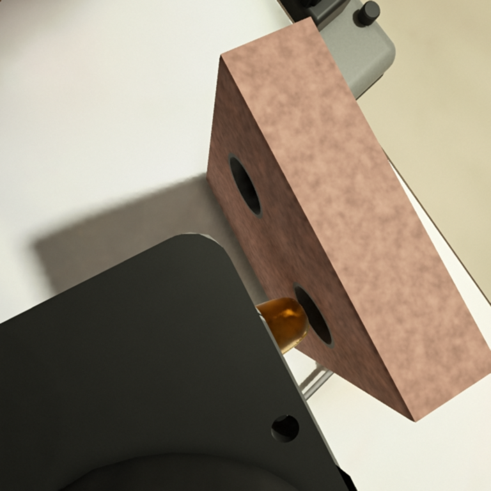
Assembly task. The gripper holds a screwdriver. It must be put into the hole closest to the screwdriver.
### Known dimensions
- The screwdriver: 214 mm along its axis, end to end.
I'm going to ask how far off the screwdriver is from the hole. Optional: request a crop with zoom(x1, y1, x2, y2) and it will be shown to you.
zoom(220, 260, 350, 390)
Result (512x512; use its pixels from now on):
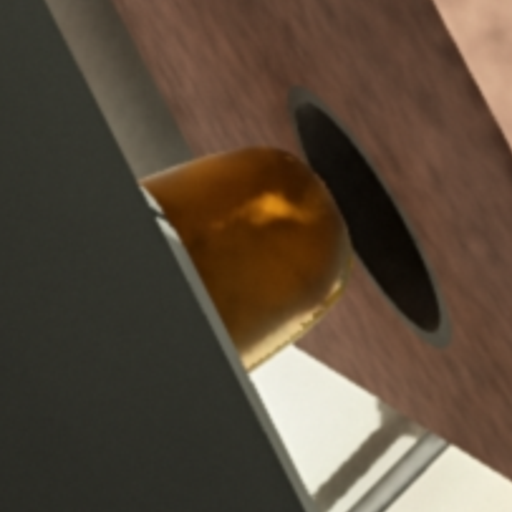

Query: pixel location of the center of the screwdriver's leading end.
[329, 203]

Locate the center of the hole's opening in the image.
[364, 215]

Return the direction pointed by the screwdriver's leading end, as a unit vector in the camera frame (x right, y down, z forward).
[0.88, -0.44, 0.14]

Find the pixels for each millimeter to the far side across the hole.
2.3

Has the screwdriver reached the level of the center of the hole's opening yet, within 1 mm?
yes

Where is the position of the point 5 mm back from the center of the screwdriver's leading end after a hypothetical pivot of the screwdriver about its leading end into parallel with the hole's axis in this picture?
[288, 226]

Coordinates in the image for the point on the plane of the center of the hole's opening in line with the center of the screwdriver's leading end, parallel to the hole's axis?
[335, 199]

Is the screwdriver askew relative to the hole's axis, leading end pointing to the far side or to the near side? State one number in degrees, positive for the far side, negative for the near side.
-1

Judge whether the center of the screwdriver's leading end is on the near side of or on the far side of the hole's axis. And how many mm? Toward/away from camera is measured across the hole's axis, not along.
7.6 mm to the far side

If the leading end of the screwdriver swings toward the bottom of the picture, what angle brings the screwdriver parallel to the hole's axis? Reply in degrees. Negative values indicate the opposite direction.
-1
